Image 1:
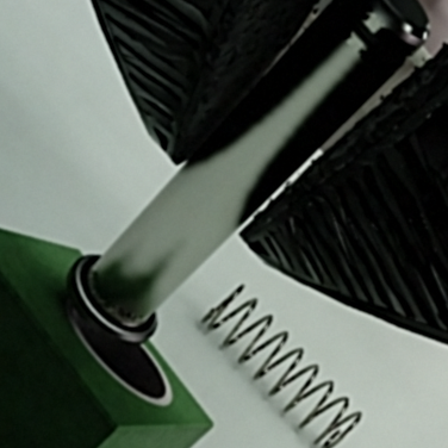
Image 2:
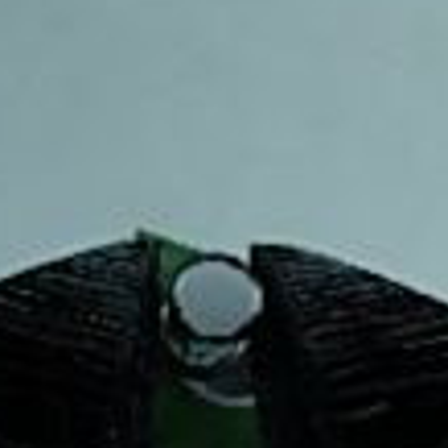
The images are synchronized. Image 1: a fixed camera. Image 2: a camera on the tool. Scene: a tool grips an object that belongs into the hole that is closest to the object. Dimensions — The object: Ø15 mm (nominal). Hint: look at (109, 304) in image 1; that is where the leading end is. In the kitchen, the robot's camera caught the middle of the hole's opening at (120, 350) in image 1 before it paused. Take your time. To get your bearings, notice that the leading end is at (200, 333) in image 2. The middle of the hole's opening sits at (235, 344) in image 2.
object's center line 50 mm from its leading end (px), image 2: (213, 305)

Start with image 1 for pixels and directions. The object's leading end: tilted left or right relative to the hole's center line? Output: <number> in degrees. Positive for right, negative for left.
+0.3
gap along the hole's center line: 3.5 mm
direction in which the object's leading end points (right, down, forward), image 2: [-0.03, 0.06, 1.00]
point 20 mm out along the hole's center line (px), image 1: (217, 254)
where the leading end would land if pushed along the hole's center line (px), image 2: (199, 342)
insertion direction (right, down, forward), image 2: [-0.03, 0.39, 0.92]
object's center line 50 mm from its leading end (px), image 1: (353, 48)
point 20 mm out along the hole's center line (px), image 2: (243, 292)
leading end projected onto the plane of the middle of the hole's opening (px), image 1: (92, 320)

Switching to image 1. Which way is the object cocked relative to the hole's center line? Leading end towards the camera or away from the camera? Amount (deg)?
away, 19.4°

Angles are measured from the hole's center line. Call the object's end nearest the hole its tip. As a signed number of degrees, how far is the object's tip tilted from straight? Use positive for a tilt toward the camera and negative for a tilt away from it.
-19.4°
